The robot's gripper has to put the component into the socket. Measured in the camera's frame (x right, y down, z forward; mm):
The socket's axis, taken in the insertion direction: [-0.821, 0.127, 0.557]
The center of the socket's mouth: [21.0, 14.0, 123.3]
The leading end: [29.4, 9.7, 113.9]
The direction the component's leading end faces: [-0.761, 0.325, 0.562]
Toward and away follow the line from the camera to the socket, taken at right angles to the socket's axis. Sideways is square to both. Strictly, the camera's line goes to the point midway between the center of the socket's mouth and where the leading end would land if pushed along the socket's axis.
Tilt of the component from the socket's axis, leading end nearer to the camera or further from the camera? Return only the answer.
Further

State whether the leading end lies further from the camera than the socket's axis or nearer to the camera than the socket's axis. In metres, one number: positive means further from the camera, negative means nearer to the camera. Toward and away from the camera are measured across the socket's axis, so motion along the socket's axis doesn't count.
-0.0032

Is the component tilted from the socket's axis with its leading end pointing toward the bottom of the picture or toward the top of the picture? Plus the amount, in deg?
12° down

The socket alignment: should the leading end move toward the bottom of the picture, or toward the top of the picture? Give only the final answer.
Down
